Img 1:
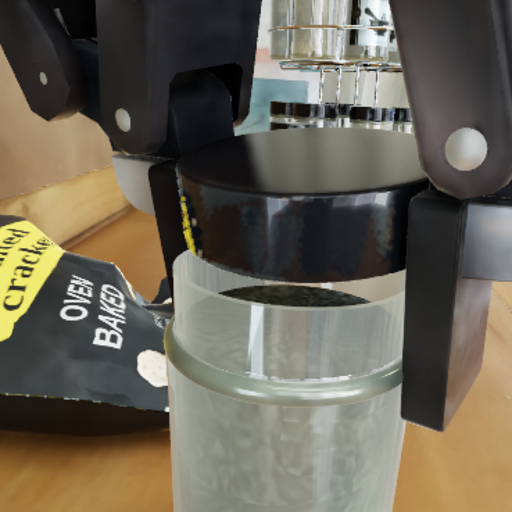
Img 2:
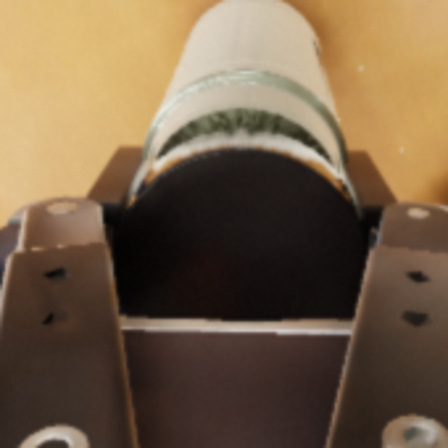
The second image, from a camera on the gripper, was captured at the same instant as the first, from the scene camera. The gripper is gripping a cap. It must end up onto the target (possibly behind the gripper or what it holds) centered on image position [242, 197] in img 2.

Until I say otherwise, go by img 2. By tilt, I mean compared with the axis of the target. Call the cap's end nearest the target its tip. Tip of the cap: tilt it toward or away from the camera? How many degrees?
Toward, 9°
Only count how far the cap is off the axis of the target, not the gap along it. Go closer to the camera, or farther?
Closer.
